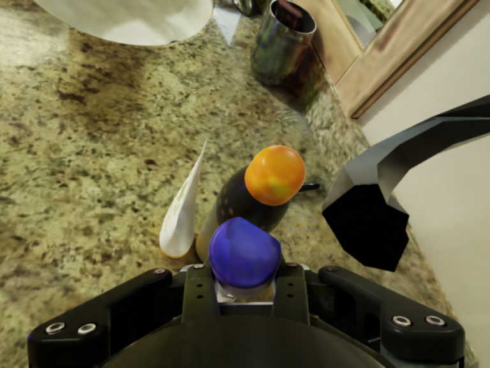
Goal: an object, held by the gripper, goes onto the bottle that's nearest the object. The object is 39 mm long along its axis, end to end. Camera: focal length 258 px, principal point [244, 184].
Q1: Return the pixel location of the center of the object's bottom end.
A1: [245, 266]

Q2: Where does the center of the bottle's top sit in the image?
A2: [229, 280]

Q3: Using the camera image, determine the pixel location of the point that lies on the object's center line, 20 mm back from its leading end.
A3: [245, 258]

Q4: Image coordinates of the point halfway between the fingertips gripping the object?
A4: [245, 260]

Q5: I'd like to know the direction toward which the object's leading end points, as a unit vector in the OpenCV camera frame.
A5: [0.00, 0.48, 0.88]

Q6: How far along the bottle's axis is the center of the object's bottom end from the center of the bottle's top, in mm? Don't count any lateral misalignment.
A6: 34.3 mm

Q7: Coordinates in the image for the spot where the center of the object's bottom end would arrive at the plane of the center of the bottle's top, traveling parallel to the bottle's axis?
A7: [229, 275]

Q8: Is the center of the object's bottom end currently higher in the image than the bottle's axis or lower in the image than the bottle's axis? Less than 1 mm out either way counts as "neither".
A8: higher

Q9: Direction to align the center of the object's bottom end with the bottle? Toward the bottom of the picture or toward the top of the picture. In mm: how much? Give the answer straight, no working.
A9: 3.2 mm down

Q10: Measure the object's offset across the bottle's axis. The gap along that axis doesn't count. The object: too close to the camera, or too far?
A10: Too far

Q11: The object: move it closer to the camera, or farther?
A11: Closer

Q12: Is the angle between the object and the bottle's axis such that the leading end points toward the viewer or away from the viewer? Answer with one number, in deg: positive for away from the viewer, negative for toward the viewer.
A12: +16

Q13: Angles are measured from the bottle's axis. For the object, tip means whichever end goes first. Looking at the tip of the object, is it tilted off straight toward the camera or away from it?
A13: Away

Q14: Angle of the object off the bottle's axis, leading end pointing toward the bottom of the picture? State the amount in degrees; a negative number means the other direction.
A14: +9

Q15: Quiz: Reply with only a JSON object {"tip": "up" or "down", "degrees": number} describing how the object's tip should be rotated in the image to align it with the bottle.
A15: {"tip": "up", "degrees": 9}
